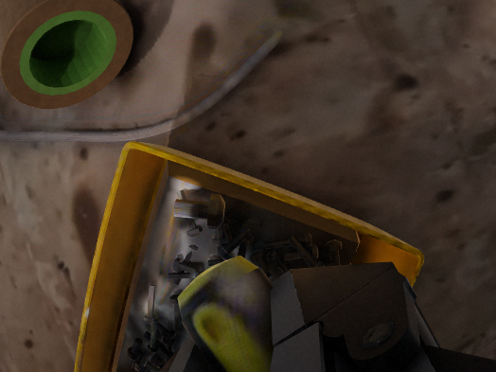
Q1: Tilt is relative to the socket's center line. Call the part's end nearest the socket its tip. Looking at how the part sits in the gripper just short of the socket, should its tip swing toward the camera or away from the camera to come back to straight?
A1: Its tip should swing 7° away from the camera.
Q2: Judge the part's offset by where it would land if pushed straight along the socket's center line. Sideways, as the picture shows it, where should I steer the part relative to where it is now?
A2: Further left
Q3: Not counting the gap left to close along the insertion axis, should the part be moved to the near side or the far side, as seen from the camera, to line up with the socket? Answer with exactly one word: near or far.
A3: near
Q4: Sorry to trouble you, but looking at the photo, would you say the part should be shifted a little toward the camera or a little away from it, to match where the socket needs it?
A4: toward
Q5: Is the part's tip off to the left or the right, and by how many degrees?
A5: The left, 2°
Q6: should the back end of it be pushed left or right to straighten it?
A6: left
